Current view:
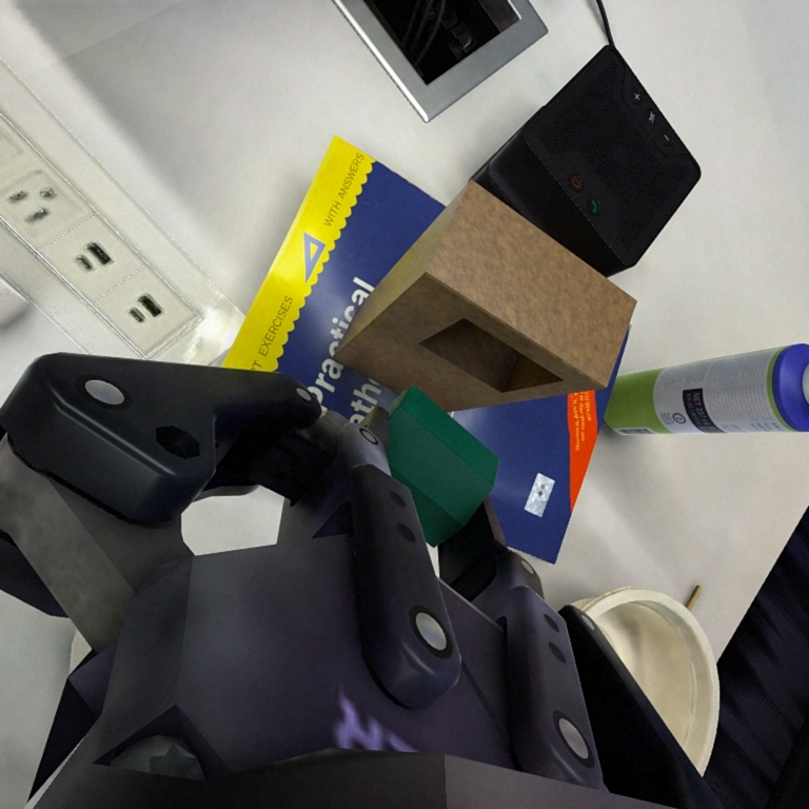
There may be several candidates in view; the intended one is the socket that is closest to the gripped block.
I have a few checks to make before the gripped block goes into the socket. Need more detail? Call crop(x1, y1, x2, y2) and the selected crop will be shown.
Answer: crop(340, 270, 630, 560)
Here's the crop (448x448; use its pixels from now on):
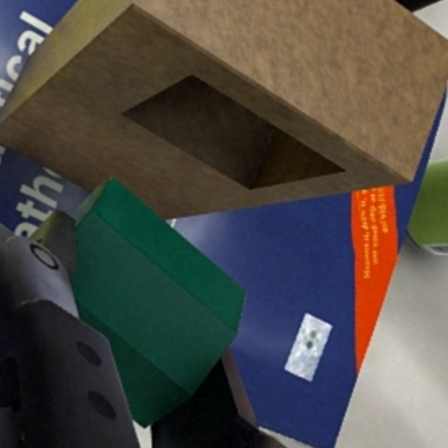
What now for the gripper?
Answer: Tilt the gripped block's back end 14.3° right, pivoting on its leading end. Roll it 7.7° clockwise, as seen from its back end. Shift the gripped block 2.7 mm right and 0.8 mm closer to the camera. Then push it straight in.
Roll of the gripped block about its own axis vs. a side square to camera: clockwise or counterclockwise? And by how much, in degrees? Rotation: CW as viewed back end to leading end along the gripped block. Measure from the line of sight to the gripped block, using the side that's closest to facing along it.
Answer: Clockwise, 11.2°
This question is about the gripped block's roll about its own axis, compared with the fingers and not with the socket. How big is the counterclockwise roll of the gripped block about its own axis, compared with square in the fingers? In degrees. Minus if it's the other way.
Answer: 3.2
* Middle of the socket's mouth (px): [225, 140]
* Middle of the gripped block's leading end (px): [170, 236]
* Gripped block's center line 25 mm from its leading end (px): [103, 321]
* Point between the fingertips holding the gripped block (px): [114, 310]
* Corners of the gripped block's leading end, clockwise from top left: [97, 185], [114, 175], [250, 292], [220, 290]
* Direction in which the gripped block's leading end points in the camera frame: [0.62, -0.76, 0.20]
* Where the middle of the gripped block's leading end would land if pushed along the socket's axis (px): [213, 137]
